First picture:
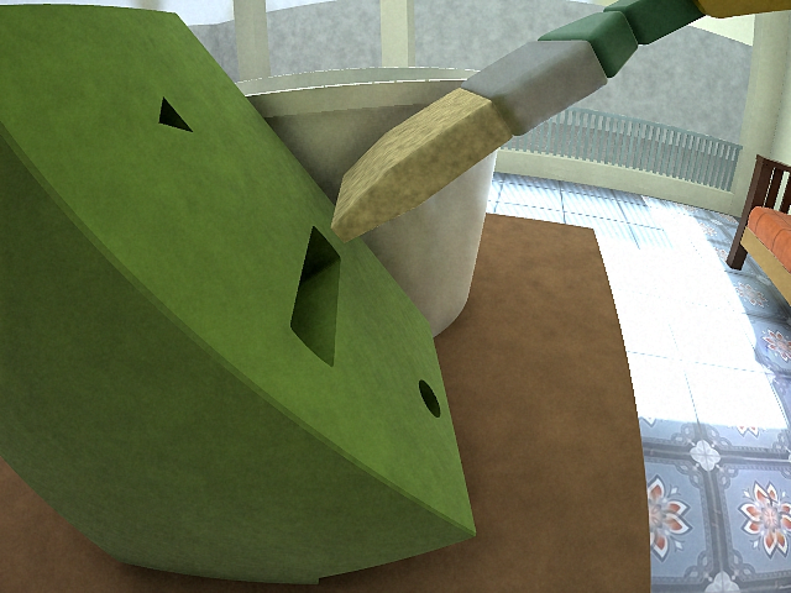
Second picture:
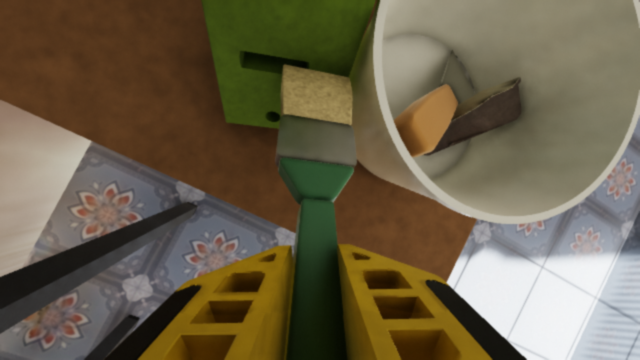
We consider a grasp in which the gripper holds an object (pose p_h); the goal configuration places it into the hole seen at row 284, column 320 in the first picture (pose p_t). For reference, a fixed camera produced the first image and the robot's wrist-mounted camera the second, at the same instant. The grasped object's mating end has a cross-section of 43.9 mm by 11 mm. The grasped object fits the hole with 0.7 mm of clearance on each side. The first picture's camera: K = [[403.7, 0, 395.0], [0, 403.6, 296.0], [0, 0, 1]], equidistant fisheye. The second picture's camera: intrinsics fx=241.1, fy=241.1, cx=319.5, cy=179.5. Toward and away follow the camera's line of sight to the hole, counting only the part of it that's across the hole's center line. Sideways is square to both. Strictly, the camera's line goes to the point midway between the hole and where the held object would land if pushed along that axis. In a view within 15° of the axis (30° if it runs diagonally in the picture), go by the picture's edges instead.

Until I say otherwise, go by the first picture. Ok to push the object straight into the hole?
No. Shift the object 14 mm down in the image and 24 mm closer to the camera. Then slide it straight in.
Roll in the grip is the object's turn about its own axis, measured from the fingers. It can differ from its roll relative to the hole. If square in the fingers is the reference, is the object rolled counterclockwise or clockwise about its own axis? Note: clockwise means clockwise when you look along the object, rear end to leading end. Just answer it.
Clockwise
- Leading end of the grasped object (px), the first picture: (343,203)
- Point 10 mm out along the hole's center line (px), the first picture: (356,261)
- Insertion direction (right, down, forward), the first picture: [-0.83, 0.49, 0.26]
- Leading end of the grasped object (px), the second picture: (316,74)
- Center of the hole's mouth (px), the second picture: (274,64)
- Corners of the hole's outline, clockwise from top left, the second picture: (238,50), (310,62), (307,78), (240,67)
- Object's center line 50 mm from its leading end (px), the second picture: (316,131)
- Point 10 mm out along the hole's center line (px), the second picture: (273,74)
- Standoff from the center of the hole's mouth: 9 mm
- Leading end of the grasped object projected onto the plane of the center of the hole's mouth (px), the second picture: (316,65)
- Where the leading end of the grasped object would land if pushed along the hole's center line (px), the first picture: (318,221)
